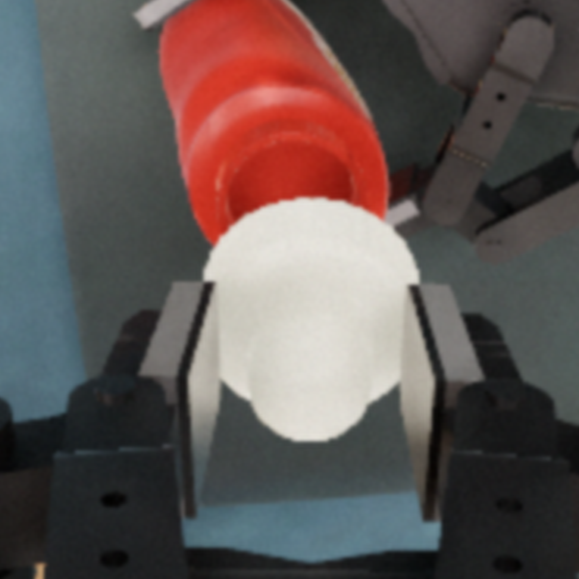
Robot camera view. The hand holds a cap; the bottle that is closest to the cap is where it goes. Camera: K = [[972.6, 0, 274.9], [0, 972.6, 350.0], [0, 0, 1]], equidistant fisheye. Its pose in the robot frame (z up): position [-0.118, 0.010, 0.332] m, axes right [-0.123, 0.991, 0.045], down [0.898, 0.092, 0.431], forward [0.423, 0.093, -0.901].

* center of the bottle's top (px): (292, 205)
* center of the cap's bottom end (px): (311, 290)
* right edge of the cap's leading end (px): (419, 276)
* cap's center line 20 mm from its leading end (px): (310, 362)
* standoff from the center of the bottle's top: 21.9 mm
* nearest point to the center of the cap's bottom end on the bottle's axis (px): (300, 242)
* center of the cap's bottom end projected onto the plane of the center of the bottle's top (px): (302, 249)

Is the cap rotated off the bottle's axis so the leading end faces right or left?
right

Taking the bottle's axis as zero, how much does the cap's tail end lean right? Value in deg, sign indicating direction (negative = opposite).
-7

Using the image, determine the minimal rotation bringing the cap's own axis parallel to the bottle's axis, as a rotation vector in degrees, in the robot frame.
[-3, -14, 0]

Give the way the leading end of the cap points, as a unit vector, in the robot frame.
[-0.24, 0.05, -0.97]

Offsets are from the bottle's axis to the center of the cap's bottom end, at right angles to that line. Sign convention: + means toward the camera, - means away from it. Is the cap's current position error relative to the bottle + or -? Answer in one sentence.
The error is -.

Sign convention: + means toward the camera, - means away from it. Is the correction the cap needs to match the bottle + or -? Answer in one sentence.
The correction is +.

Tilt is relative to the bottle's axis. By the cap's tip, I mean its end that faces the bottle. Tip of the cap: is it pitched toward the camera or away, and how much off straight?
Toward, 12°

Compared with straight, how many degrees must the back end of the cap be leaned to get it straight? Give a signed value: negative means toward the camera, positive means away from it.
-12°

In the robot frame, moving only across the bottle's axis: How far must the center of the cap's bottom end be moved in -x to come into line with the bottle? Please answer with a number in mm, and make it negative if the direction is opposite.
+8.9
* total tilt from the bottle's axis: 14°
